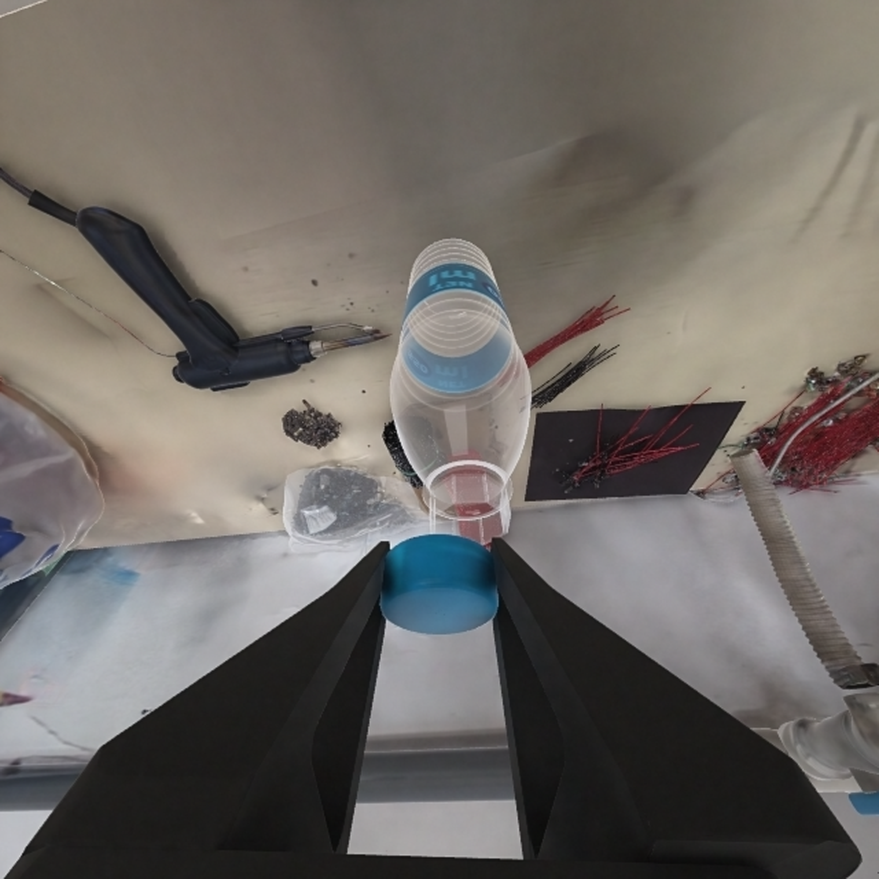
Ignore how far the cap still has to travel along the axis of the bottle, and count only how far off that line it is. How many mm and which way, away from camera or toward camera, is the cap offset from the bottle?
2.2 mm away from the camera.
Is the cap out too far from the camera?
Yes
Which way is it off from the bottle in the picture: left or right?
Left
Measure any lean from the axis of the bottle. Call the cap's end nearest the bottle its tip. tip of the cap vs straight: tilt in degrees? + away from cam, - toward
+2°
